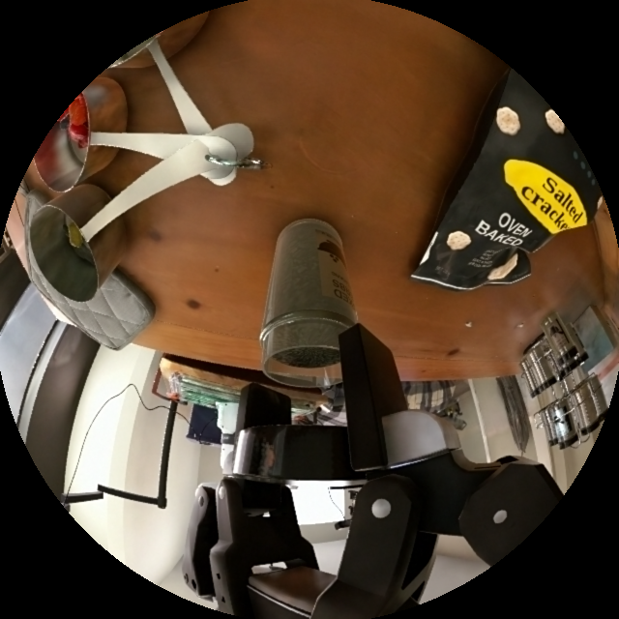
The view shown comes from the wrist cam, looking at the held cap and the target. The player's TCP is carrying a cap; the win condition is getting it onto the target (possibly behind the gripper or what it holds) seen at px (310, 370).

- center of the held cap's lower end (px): (312, 445)
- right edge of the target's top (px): (360, 368)
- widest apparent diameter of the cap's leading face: 150 px
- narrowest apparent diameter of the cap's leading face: 33 px
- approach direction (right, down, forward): [-0.01, -0.76, 0.65]
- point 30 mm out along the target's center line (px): (312, 445)
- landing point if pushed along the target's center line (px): (310, 357)

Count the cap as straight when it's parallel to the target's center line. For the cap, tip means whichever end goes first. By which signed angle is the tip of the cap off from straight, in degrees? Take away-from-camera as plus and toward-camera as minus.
+8°

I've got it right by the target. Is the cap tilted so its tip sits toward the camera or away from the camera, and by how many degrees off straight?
Tip away from the camera, 8°

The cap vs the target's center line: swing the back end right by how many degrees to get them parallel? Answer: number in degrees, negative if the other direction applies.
2

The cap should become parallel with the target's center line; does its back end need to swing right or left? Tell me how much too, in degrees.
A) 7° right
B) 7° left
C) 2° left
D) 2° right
D

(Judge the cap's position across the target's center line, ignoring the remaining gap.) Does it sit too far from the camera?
No.
